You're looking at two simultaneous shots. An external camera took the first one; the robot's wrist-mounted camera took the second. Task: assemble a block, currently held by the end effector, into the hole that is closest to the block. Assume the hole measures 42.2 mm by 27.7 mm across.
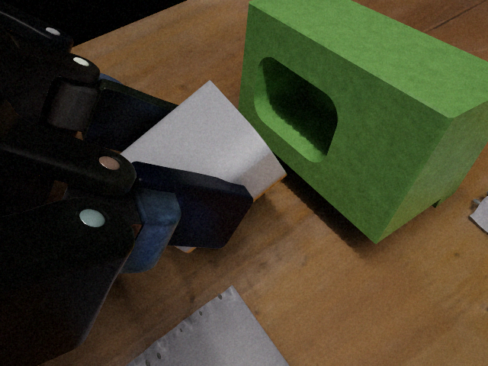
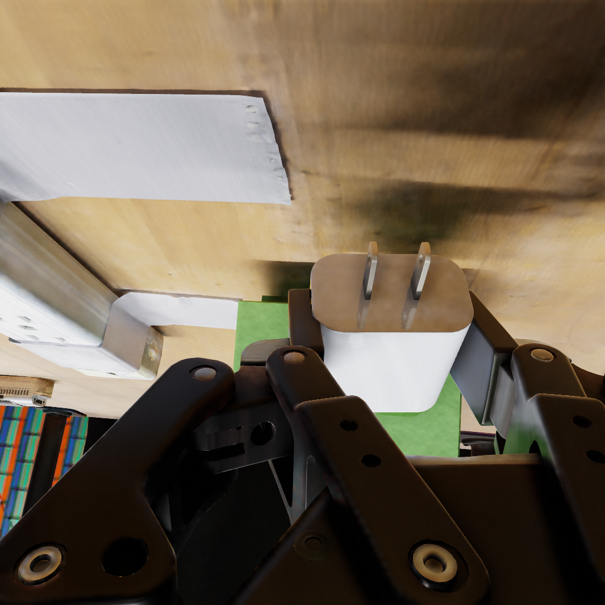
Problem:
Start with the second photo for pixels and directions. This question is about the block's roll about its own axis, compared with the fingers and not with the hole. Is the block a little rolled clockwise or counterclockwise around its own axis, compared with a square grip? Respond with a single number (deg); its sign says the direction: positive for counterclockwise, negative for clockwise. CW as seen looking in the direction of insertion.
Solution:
-2
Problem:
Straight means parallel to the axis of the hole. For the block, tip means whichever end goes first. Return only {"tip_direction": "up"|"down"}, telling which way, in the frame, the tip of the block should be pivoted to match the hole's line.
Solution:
{"tip_direction": "up"}
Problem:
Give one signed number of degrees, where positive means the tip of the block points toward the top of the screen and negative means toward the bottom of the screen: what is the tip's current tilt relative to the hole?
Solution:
-33
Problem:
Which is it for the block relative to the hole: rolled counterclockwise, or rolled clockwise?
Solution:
Counterclockwise
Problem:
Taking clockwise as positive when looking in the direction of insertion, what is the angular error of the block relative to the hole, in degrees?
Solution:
-6°
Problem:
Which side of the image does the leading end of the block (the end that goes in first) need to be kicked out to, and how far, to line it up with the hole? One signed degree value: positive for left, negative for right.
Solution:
-8°
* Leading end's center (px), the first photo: (247, 126)
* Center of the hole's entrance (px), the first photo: (290, 109)
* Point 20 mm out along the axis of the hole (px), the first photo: (246, 124)
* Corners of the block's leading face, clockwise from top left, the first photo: (203, 72), (261, 135), (293, 182), (238, 120)
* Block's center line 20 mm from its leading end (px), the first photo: (202, 163)
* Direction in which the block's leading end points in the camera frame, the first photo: [0.78, -0.62, -0.05]
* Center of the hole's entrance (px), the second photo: (371, 374)
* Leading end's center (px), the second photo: (370, 374)
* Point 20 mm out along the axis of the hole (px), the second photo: (371, 376)
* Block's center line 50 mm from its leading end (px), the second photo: (395, 268)
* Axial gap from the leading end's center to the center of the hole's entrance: 19.8 mm
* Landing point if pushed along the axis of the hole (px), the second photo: (371, 373)
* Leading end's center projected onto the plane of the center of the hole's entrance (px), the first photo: (290, 111)
